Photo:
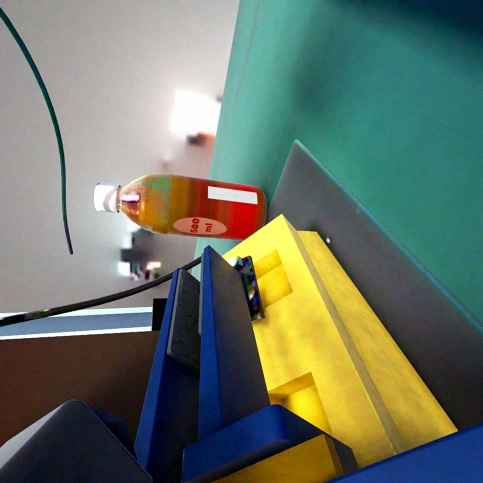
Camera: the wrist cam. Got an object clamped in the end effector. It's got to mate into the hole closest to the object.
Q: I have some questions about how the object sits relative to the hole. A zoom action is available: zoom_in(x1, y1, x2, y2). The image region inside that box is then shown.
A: zoom_in(170, 250, 360, 440)
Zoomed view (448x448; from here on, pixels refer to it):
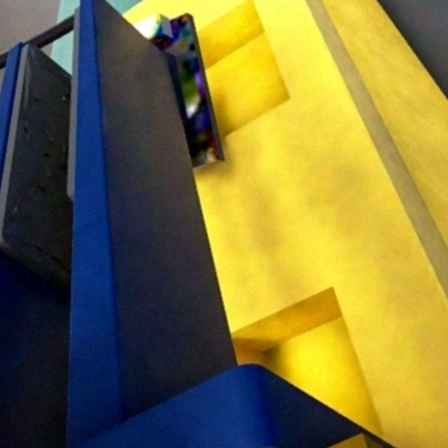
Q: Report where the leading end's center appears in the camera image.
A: (144, 107)
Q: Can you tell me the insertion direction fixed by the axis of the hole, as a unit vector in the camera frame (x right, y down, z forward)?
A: [0.61, 0.54, 0.58]
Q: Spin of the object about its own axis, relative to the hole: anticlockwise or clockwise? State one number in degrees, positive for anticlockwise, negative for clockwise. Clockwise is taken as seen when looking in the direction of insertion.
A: -11
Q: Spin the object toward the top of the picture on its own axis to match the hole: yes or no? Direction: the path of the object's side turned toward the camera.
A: yes
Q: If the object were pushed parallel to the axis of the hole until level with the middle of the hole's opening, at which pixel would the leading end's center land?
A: (185, 134)
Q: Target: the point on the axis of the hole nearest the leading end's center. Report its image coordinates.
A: (175, 48)
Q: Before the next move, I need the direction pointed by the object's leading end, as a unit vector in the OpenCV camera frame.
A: [0.51, 0.33, 0.79]
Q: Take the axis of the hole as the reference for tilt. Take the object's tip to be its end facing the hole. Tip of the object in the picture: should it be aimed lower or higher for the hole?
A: lower
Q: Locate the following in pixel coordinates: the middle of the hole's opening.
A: (213, 78)
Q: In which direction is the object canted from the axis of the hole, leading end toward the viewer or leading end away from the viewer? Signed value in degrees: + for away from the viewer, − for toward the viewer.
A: 17
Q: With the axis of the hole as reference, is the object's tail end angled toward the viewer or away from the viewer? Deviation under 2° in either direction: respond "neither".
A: toward
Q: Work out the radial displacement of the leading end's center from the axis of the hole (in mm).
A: 17 mm
